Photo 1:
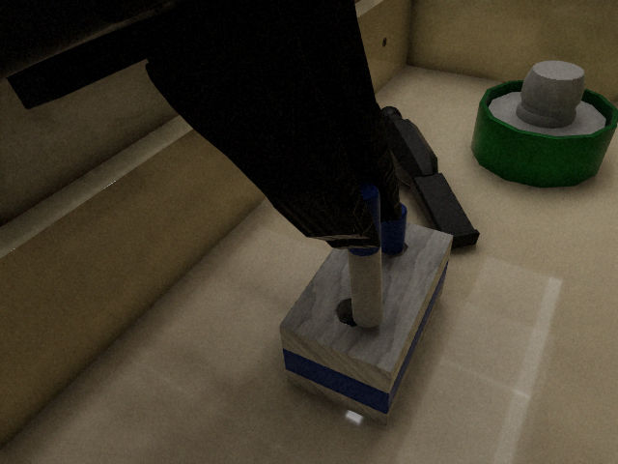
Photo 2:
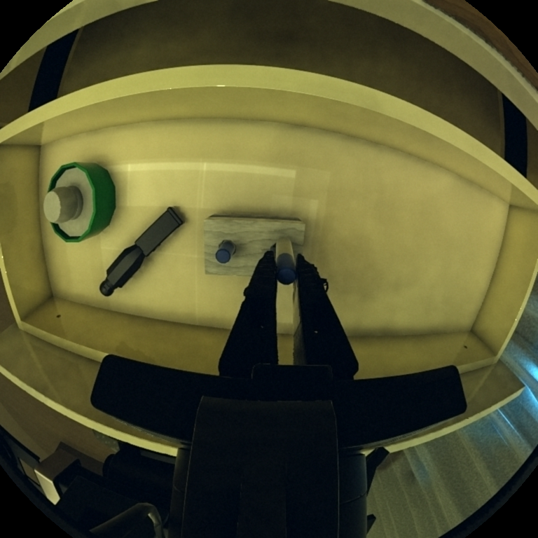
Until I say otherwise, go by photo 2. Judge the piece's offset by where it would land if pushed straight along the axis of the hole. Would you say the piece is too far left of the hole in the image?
No

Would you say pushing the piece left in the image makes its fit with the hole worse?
No

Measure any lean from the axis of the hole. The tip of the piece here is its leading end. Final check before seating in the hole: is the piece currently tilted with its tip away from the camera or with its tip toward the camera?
It is tilted with its tip 4.0° toward the camera.

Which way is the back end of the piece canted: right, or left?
It's canted left.

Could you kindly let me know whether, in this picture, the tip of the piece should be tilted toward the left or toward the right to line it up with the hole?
The tip should be tilted toward the left.

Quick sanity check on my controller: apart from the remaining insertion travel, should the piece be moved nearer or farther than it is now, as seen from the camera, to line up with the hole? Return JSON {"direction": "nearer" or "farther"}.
{"direction": "farther"}

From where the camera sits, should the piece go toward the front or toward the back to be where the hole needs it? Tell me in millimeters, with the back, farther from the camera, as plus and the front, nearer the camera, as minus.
+4.5 mm
